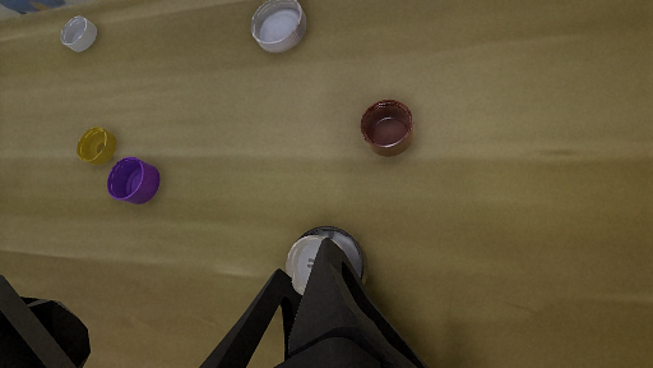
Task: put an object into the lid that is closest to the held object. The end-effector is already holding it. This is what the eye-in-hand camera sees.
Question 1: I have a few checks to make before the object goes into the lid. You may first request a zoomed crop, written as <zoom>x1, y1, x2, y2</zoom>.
<zoom>230, 190, 380, 340</zoom>
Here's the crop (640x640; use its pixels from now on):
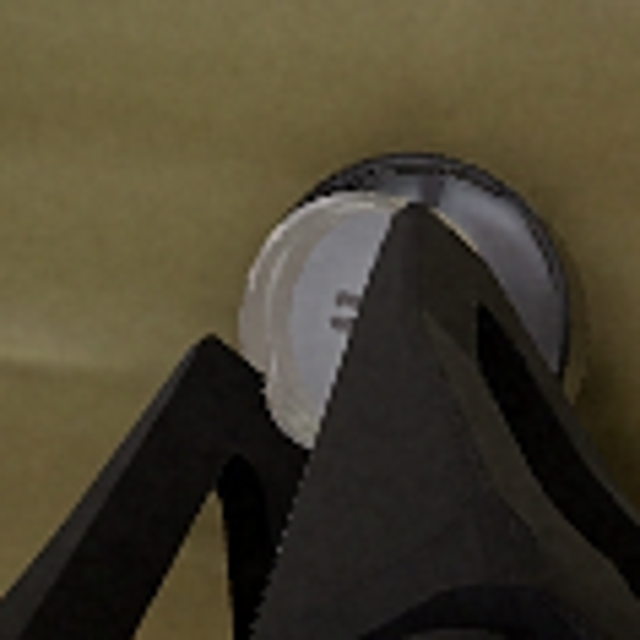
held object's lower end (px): (391, 322)
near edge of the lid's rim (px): (561, 353)
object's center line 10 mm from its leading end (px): (351, 323)
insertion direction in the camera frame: [0.29, 0.27, 0.92]
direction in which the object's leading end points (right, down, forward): [0.45, 0.19, 0.87]
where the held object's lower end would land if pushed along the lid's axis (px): (402, 325)
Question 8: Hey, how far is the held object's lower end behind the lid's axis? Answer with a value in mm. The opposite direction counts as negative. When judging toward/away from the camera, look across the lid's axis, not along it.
0.0
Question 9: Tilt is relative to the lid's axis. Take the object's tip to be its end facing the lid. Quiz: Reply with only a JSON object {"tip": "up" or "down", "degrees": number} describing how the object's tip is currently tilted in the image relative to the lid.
{"tip": "up", "degrees": 5}
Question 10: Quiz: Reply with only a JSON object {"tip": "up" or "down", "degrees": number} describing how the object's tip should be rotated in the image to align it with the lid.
{"tip": "down", "degrees": 5}
